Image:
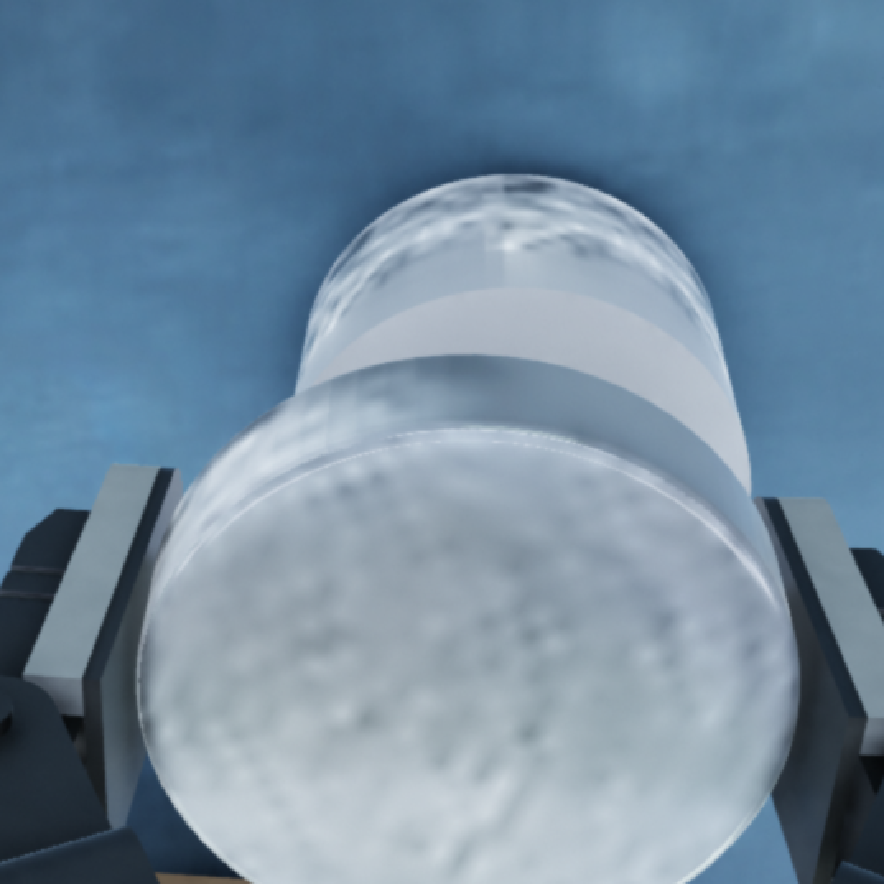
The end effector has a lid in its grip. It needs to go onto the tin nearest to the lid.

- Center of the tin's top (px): (513, 497)
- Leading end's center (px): (464, 631)
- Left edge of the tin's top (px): (278, 497)
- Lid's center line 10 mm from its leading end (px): (465, 697)
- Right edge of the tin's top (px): (752, 497)
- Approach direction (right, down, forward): [0.05, -0.48, 0.88]
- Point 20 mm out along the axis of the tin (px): (515, 595)
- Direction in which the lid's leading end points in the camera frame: [0.03, -0.46, 0.89]
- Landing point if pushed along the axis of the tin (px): (468, 407)
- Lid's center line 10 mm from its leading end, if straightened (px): (462, 699)

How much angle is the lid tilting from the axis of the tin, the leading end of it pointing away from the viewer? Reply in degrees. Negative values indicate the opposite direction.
1

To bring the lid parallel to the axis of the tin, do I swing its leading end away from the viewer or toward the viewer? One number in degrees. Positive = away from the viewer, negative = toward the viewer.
-1

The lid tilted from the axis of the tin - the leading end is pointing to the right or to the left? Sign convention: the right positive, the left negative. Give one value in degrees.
-1

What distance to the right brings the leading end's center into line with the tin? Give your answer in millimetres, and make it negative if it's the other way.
5.4

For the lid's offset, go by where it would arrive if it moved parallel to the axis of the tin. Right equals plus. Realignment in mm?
5.4 mm

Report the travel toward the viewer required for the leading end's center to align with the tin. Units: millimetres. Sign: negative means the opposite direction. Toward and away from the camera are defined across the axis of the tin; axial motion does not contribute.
-13.0

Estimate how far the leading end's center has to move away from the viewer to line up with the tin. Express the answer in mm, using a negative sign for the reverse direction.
13.0
